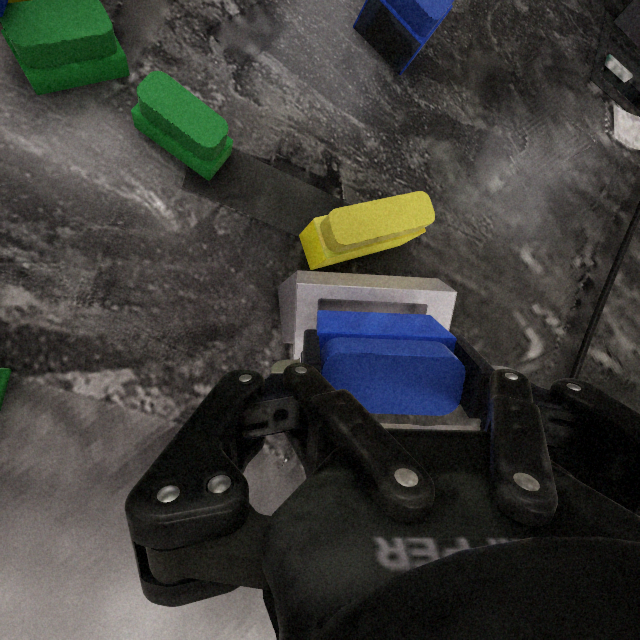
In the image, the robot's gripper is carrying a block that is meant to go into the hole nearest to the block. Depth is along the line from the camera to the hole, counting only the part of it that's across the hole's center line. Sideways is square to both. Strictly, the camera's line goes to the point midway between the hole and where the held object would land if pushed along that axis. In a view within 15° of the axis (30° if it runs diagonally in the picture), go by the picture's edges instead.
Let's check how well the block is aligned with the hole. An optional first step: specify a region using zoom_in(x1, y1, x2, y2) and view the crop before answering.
zoom_in(220, 230, 470, 480)
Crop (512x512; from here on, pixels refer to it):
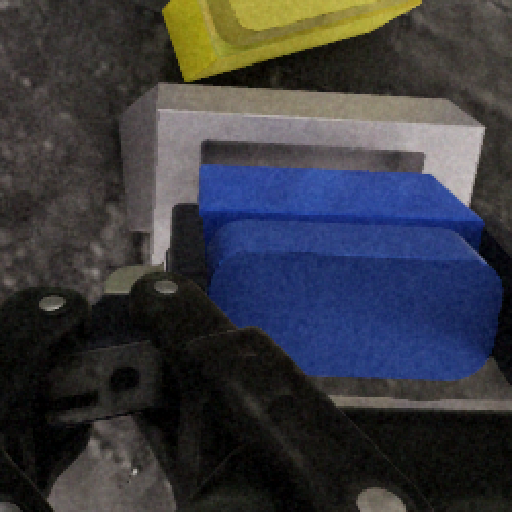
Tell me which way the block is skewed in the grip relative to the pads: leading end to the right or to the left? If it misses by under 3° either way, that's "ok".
ok
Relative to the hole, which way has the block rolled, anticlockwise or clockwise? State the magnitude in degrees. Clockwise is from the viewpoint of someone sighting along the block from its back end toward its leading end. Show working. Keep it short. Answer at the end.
Across its leading end, its midline runs from (196, 219) to (425, 228)
Matched to the hole, that would run from (196, 217) to (425, 230)
So it's rolled about 1° anticlockwise
Answer: 1° anticlockwise
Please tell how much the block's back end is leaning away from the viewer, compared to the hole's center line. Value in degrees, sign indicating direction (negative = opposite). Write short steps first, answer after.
If it were straight, the block would be seen about 26° from end-on
It's seen about 21° from end-on
Its back end leans 26 - 21 = 5° toward the viewer, so its leading end points away from the viewer
Answer: -5
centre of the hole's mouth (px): (307, 200)
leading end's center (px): (311, 223)
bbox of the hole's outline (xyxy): [193, 139, 426, 256]
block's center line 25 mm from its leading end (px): (327, 258)
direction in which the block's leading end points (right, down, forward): [-0.01, -0.28, 0.96]
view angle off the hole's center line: 24°
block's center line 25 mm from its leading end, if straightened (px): (329, 266)
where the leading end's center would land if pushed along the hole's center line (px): (301, 201)
